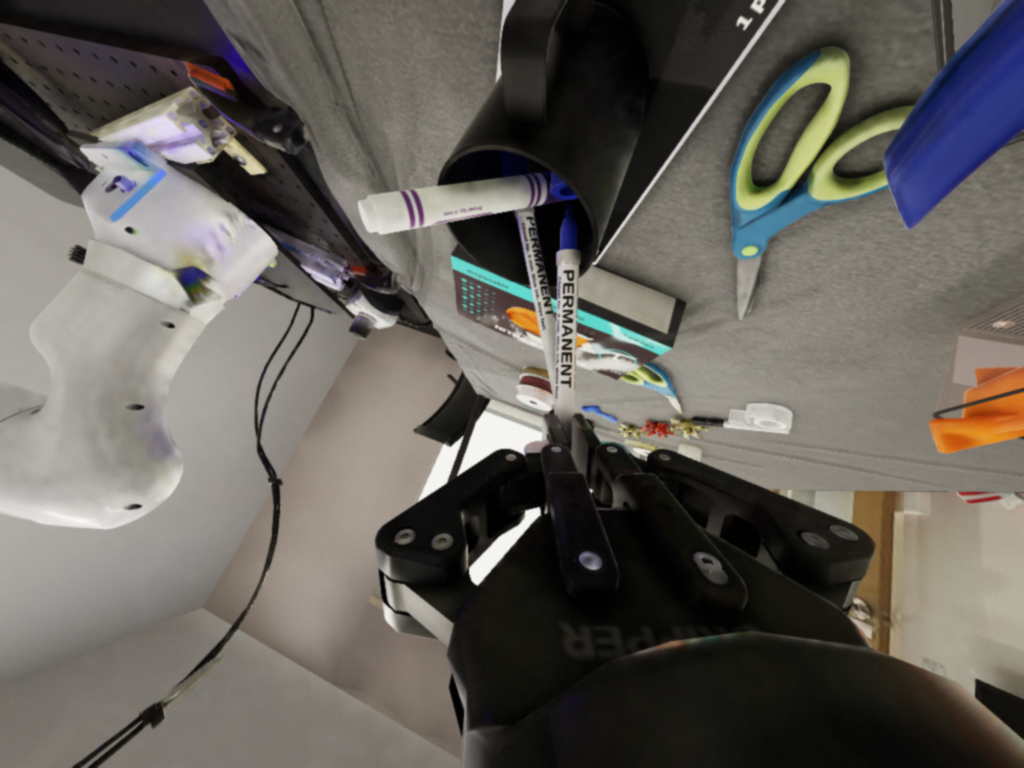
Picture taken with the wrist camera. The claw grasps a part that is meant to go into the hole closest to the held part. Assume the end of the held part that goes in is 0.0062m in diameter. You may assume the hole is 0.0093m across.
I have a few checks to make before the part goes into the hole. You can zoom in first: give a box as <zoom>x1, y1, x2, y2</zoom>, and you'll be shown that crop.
<zoom>470, 140, 600, 270</zoom>
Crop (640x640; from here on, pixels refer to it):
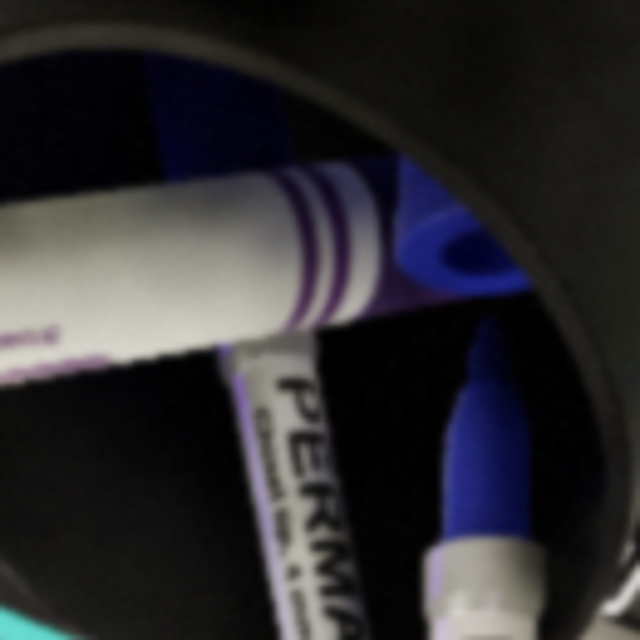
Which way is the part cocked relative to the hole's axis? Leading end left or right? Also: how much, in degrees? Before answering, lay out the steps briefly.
Leading end at (490, 319)
20 mm back along its center line: (484, 525)
If it were straight, that would be at (483, 527)
The difference has a component of 1.1 px right
At about 9.96 px/mm, that's 1.1 / 9.96 = 0.1 mm
Its rear end leans asin(0.1 / 20) = 0° that way
So: 0 degrees
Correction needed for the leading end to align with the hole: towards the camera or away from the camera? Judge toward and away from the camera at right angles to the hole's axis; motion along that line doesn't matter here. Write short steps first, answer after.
Leading end at (490, 319), hole at (489, 253)
Gap along the axis ≈ 7.8 mm
Pushed straight in, it lands at (492, 237)
Its miss has a component of 15.6 px towards the camera
Scale that way ≈ 4.92 px/mm
Offset = 15.6 / 4.92 = 3.2 mm
So: away
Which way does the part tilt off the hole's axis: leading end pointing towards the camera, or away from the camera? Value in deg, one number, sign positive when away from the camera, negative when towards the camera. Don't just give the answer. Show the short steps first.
If it were straight, the part would be seen about 67° from end-on
It's seen about 66° from end-on
Its rear end leans 67 - 66 = 1° towards the camera, so its leading end points away from the camera
So: 1
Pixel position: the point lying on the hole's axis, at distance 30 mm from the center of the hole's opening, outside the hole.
(479, 559)
